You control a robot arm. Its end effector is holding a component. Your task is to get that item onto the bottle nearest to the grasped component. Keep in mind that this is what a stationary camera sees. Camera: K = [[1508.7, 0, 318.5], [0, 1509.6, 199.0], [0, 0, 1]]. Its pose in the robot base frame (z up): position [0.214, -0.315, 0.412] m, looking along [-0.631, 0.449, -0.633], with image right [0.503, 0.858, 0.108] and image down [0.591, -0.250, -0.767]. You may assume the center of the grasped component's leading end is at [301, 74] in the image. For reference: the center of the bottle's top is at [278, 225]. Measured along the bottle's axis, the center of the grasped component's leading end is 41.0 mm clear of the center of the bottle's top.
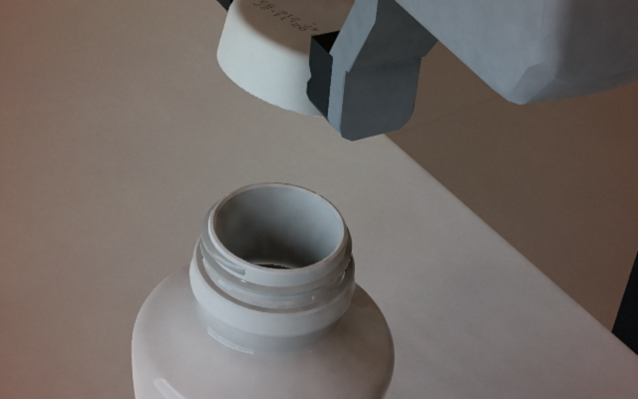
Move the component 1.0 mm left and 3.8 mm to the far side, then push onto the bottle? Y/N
No. That move goes the wrong way. Tilt the component's tail end 8° left and 10° to the near side, pivoting on its bottom. Shift the component 1.0 mm left and 3.8 mm to the near side. Then slide it straight on.

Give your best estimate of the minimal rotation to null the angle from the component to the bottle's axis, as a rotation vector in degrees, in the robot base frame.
[12, 3, 0]

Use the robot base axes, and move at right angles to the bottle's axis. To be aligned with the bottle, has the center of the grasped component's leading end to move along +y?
no

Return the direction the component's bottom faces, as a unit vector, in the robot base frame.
[0.06, -0.21, -0.98]
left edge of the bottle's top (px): [208, 216]
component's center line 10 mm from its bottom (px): [312, 34]
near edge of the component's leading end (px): [298, 114]
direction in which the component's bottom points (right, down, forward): [-0.26, 0.83, 0.49]
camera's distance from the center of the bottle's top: 35.8 cm
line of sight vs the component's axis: 65°
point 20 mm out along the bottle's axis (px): [286, 159]
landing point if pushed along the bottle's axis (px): [284, 215]
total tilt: 13°
